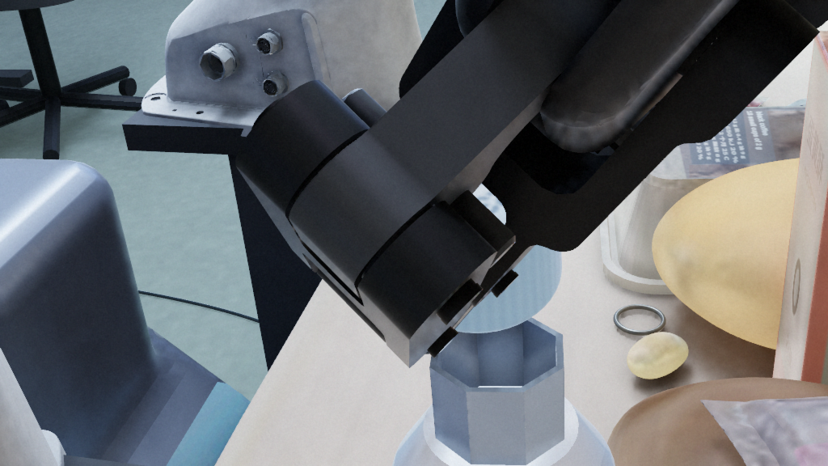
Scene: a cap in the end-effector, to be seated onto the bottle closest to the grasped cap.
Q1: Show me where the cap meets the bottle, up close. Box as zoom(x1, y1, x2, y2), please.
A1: zoom(350, 60, 690, 400)
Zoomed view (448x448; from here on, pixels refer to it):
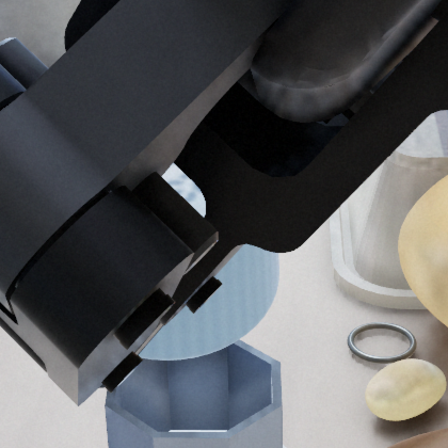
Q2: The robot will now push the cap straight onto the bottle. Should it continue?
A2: Not yet. Swing the cap's top 15° away from the viewer, pivoting on its leading end. Move the cap 2.8 mm to the right and 12.3 mm toward the viewer. Then guide it straight on.
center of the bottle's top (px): x=193, y=383
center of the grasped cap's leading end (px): x=170, y=280
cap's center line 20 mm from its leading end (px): x=163, y=187
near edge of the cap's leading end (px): x=174, y=363
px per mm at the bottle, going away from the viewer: 3.9
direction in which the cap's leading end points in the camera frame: [0.10, 0.71, 0.70]
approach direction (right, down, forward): [0.08, 0.87, 0.49]
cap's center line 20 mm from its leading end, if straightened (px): x=164, y=166
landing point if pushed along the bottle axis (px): x=173, y=338
